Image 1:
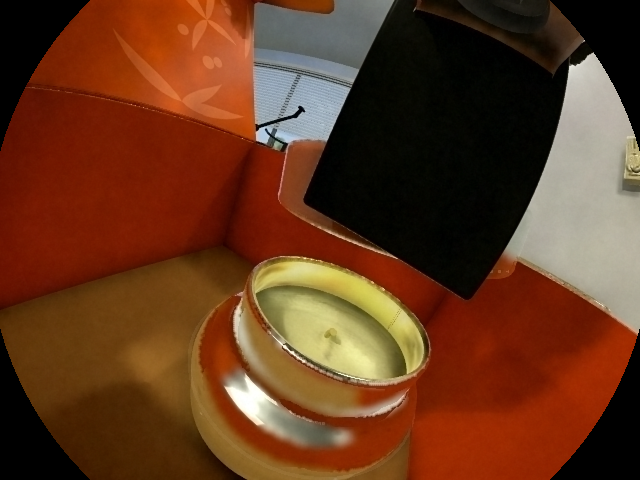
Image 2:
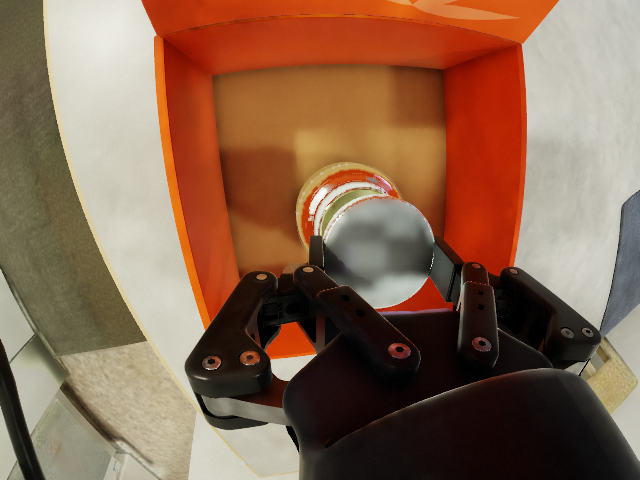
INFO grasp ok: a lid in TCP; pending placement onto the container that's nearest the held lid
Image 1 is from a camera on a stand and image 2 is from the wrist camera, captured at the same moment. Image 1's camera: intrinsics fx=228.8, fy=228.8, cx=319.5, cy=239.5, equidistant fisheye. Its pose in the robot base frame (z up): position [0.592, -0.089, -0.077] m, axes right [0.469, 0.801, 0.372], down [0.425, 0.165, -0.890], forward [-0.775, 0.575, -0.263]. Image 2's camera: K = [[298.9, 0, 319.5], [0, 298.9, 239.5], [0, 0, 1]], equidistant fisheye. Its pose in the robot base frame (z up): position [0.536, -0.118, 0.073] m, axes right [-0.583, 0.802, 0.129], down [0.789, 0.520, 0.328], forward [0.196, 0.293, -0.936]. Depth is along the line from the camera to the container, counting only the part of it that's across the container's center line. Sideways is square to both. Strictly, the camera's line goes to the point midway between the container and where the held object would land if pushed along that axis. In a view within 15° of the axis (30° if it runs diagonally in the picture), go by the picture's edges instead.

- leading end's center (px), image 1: (399, 219)
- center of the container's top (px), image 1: (347, 304)
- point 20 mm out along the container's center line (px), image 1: (378, 243)
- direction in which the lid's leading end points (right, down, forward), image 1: [-0.20, 0.92, 0.34]
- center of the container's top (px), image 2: (362, 230)
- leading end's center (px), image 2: (376, 249)
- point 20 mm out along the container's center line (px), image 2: (371, 240)
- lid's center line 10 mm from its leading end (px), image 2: (380, 253)
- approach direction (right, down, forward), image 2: [-0.13, -0.33, 0.94]
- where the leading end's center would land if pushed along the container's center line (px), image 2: (363, 234)
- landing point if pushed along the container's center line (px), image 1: (355, 306)
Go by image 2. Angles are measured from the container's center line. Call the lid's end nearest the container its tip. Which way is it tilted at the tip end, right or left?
right
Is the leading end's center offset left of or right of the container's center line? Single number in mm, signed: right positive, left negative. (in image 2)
1.2
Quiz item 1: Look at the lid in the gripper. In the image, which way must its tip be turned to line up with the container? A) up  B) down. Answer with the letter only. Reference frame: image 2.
A
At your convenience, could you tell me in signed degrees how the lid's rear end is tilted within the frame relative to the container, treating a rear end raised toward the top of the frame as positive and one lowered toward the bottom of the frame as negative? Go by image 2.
+8.1°
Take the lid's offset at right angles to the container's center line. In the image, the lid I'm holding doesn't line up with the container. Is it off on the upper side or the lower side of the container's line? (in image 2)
lower
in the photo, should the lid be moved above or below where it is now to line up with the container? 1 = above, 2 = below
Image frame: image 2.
1
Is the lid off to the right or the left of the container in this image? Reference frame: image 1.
The right
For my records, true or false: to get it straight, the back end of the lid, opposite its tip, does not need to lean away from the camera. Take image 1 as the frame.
False
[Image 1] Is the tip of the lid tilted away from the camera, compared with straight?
Yes
